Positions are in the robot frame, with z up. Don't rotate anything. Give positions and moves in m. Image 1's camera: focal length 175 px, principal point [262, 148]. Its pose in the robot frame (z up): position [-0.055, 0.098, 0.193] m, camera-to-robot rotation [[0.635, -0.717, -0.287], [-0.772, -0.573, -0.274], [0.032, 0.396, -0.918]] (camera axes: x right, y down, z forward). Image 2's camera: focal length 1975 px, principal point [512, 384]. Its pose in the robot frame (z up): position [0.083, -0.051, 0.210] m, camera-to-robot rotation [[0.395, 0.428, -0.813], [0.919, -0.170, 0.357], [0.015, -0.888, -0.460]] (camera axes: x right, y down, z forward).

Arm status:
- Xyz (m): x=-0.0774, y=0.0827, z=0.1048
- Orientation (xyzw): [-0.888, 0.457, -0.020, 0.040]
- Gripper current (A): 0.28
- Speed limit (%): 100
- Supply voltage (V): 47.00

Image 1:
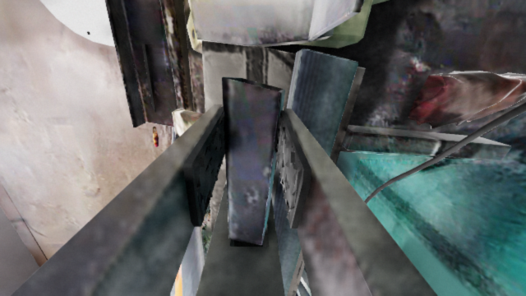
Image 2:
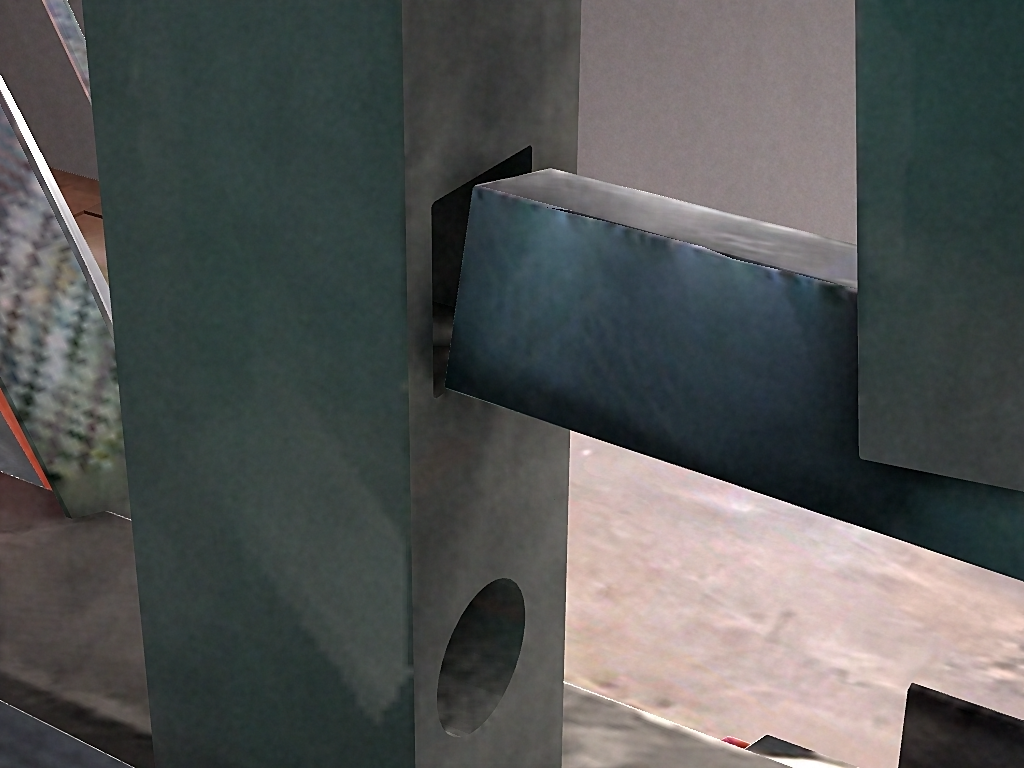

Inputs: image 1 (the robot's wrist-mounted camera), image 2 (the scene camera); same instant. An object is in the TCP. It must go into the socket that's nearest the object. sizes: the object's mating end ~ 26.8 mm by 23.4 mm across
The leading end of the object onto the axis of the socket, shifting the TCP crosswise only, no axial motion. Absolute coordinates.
x=-0.0775, y=0.0828, z=0.1049
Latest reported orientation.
[-0.888, 0.457, -0.020, 0.040]
